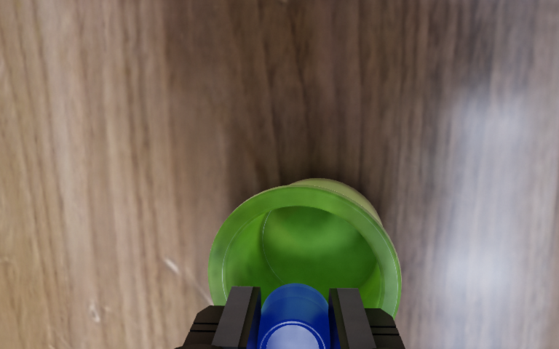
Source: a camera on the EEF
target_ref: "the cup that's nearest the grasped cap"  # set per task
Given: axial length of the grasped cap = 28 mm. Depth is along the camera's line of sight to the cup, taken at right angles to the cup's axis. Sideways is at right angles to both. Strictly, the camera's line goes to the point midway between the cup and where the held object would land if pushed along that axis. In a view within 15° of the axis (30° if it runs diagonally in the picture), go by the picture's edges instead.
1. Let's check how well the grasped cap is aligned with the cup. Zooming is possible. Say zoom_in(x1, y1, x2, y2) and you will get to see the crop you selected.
zoom_in(150, 29, 470, 349)
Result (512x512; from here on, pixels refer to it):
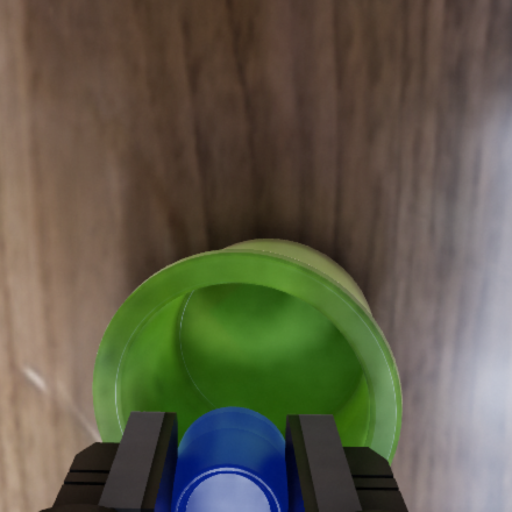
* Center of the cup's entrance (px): x=241, y=406
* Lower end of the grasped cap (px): x=233, y=461
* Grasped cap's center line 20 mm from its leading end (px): x=229, y=501
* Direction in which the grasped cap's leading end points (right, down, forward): [0.05, -0.07, 1.00]
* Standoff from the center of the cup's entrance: 2.6 mm
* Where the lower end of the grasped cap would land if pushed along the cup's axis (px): x=236, y=454
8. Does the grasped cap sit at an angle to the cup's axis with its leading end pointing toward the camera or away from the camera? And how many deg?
Away, 12 deg
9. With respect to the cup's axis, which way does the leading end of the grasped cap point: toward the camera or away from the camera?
Away
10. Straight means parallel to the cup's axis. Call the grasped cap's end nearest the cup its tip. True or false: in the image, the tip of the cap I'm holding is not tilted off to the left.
False
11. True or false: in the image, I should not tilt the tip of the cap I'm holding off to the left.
True
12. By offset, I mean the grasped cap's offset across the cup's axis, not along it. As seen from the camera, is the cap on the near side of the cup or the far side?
far
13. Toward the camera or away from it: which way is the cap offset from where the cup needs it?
Away
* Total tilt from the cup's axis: 13 deg
